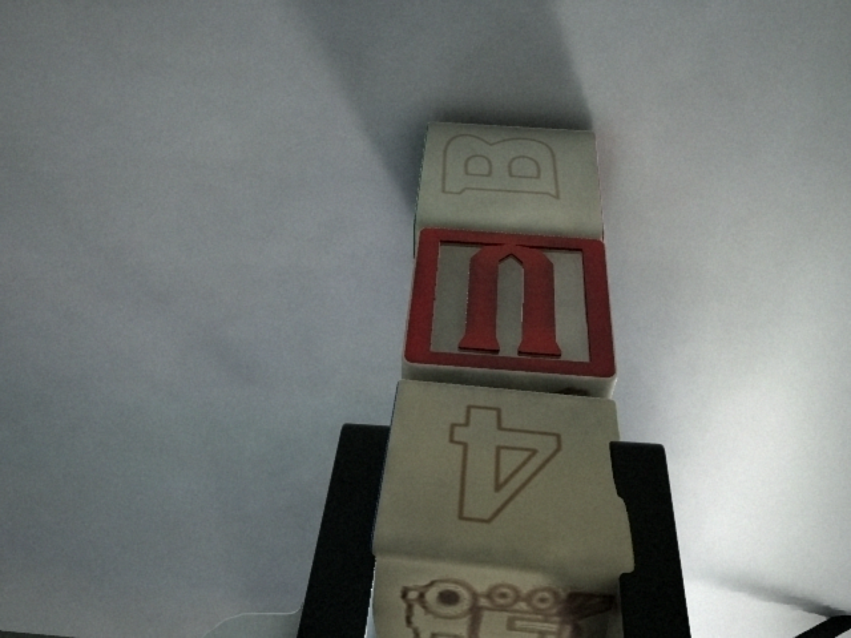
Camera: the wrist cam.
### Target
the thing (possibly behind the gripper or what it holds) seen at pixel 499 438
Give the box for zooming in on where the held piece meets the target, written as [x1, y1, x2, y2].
[250, 198, 690, 638]
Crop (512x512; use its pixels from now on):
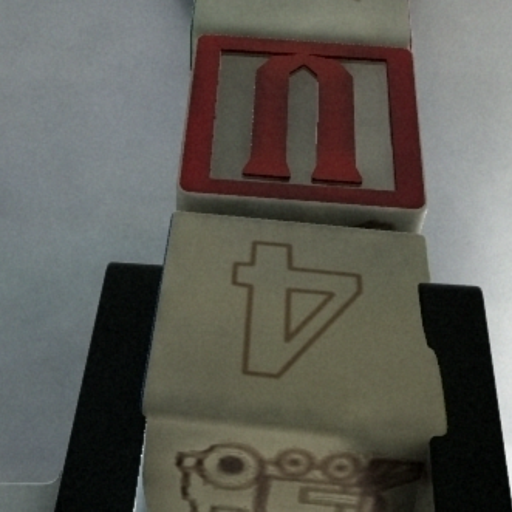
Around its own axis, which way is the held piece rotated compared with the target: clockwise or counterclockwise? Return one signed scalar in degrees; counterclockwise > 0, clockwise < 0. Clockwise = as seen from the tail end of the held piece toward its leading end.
-0.6
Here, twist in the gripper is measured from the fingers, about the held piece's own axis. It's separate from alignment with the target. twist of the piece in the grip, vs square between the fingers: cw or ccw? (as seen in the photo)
cw
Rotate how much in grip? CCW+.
+2.0°
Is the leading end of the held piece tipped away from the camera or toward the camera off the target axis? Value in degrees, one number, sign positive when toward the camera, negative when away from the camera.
-7.5
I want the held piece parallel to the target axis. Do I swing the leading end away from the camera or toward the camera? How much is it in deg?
7.5° toward
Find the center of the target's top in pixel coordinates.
(290, 279)
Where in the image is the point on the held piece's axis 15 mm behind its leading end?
(283, 393)
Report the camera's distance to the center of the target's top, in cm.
13.4 cm
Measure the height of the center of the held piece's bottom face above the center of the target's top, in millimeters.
3
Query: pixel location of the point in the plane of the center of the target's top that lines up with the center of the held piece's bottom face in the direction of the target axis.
(287, 278)
